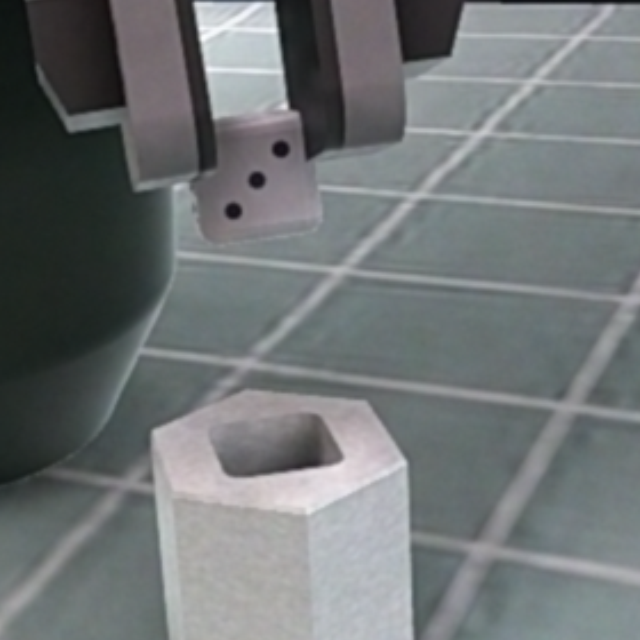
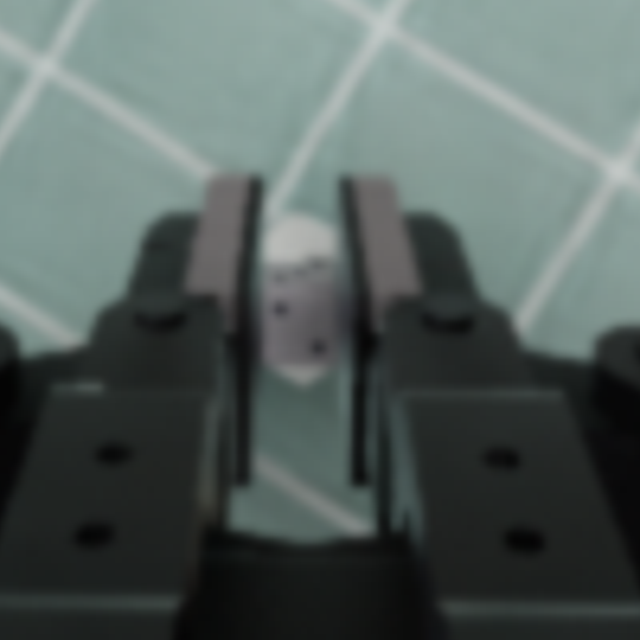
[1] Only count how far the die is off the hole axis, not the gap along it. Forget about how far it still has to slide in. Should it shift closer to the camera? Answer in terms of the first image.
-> No
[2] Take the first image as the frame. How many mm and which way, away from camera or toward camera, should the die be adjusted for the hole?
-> 1.7 mm away from the camera.
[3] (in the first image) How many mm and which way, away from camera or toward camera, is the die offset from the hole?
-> 1.7 mm toward the camera.
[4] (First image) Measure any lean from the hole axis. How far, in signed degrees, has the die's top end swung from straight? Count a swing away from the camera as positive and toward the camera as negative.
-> +14°
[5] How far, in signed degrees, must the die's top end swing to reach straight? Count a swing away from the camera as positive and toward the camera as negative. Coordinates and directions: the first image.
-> -14°
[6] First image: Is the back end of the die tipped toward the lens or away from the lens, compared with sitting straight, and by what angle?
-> Away from the lens, 14°
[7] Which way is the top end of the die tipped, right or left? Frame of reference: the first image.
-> It's tipped left.
